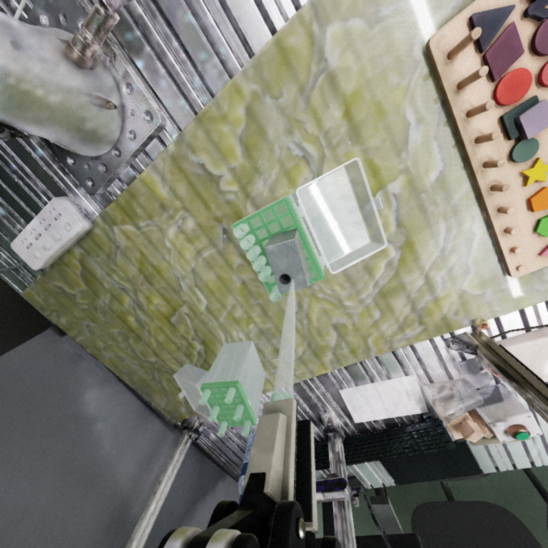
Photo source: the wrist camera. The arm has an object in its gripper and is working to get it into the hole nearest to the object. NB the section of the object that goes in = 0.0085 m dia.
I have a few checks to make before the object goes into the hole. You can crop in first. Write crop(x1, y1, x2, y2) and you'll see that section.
crop(240, 230, 340, 330)
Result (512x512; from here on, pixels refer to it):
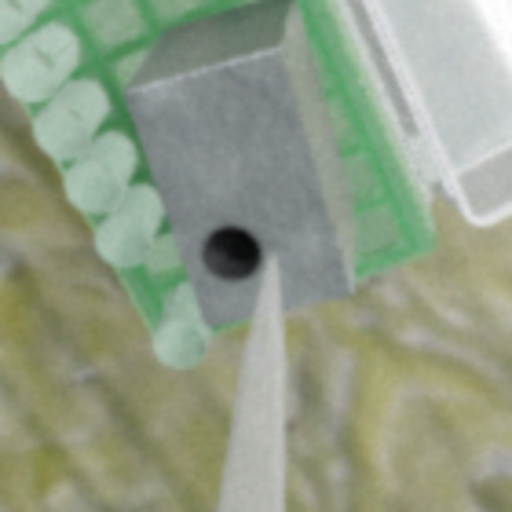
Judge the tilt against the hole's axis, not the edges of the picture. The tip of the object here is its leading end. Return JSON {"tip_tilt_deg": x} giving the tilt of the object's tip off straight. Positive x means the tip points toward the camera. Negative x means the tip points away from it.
{"tip_tilt_deg": 6}
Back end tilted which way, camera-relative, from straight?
Away from the camera.
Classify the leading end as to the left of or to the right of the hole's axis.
Right
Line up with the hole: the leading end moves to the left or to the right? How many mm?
8.9 mm left
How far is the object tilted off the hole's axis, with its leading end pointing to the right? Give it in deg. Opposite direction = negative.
-2
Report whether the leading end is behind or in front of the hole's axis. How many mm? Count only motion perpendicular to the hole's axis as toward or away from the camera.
5.6 mm in front
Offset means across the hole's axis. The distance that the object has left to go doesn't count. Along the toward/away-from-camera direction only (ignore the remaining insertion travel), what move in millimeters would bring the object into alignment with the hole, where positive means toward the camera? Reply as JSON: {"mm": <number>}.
{"mm": -5.6}
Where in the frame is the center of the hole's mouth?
(231, 254)
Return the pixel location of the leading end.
(272, 258)
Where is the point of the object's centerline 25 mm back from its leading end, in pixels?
(267, 326)
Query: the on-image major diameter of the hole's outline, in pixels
57
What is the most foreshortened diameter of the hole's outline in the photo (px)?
52
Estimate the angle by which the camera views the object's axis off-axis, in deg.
32
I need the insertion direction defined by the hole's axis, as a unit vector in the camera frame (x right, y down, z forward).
[0.14, -0.39, 0.91]
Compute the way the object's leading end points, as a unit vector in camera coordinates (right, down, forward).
[0.12, -0.50, 0.86]
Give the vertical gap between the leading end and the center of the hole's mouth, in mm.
9.9
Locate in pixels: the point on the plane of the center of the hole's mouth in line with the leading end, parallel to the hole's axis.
(275, 238)
